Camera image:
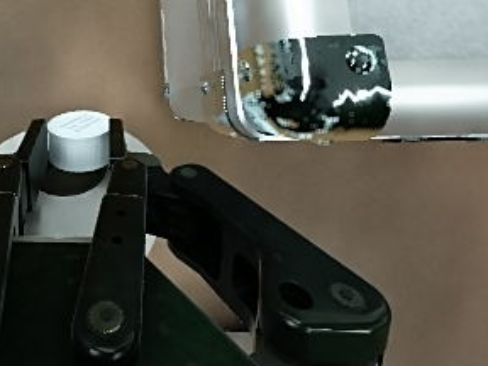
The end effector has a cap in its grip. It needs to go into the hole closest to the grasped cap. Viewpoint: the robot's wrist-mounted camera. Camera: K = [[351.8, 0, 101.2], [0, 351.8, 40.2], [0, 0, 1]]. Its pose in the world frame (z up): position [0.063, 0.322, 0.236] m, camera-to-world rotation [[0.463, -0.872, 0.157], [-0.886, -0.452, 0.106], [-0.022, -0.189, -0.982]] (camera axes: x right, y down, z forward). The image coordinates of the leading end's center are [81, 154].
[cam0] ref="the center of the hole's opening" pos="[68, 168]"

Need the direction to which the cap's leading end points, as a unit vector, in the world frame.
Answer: [-0.82, -0.45, -0.35]

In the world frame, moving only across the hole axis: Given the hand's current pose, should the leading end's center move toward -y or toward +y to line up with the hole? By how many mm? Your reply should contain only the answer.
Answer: 6.3 mm +y

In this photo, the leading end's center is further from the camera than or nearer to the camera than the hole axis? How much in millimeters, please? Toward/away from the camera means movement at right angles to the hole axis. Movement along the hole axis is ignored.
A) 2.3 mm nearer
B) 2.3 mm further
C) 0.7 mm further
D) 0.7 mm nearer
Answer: A

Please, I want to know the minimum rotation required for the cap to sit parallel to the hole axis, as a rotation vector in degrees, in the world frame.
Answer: [4, -7, -1]

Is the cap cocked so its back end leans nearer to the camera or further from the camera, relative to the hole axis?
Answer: Further

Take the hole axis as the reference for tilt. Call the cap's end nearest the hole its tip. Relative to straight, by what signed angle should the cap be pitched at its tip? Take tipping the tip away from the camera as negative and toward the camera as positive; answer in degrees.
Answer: -8°

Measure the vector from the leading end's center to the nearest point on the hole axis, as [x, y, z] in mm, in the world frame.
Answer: [-2.4, 6.3, -1.3]
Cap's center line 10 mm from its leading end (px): [80, 134]
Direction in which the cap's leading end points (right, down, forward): [0.02, 0.99, 0.17]
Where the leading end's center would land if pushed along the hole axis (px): [82, 170]
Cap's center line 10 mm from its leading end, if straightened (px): [81, 135]
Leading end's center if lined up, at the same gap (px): [67, 152]
